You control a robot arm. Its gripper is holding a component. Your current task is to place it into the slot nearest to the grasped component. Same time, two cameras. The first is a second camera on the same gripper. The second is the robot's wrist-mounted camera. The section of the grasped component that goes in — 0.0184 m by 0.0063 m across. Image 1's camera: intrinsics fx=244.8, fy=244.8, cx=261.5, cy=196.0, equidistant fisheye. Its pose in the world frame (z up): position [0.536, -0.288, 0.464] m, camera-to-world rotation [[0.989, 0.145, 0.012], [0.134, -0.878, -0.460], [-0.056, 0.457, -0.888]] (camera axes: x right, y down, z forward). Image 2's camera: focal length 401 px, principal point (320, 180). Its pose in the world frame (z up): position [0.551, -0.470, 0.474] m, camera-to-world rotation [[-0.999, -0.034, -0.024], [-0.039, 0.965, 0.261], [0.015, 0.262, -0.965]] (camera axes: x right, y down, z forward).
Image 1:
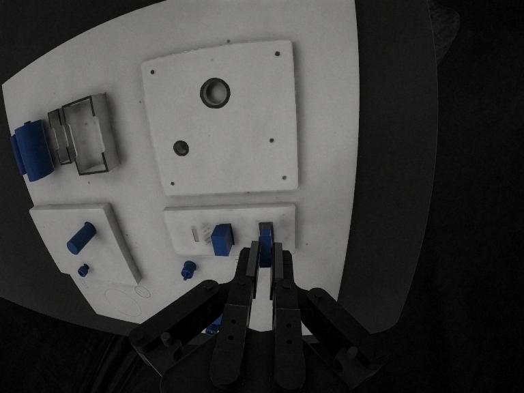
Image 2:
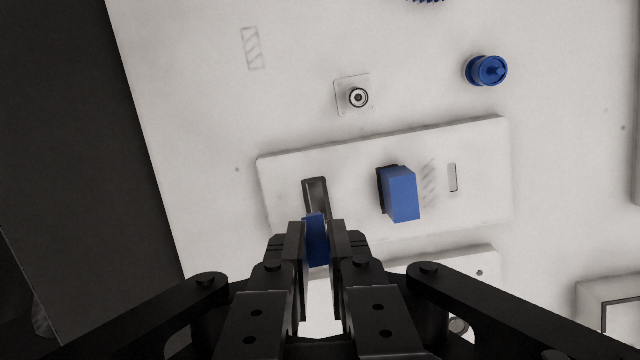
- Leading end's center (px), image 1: (267, 237)
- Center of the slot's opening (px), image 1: (266, 233)
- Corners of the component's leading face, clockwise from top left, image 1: (261, 229), (270, 228), (272, 246), (264, 246)
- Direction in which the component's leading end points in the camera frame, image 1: [0.07, -0.53, 0.84]
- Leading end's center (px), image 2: (317, 232)
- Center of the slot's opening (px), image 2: (316, 201)
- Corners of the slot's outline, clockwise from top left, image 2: (305, 183), (321, 180), (328, 219), (312, 221)
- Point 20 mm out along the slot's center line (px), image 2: (317, 216)
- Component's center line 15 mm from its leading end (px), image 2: (317, 243)
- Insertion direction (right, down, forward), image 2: [-0.01, -0.26, 0.96]
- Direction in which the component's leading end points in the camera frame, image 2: [-0.02, -0.18, 0.98]
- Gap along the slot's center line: 17.1 mm
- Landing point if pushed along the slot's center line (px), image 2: (316, 218)
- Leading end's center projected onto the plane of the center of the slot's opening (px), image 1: (268, 225)
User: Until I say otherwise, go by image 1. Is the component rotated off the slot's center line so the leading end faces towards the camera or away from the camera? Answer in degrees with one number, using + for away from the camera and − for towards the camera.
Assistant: -5
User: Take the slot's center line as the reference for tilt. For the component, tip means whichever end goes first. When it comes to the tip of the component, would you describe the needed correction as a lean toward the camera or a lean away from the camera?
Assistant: Away
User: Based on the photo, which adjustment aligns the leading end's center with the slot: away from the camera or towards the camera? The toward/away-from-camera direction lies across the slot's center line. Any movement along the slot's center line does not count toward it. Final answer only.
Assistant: Away
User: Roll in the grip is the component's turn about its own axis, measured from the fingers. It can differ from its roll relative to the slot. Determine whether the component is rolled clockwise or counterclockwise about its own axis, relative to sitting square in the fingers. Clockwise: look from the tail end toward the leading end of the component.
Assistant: Counterclockwise
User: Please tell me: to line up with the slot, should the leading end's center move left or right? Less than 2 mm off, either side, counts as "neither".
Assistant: neither
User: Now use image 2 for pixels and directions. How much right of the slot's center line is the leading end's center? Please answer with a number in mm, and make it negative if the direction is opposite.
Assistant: -0.3
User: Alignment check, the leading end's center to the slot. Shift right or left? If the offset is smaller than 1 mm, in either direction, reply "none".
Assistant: none
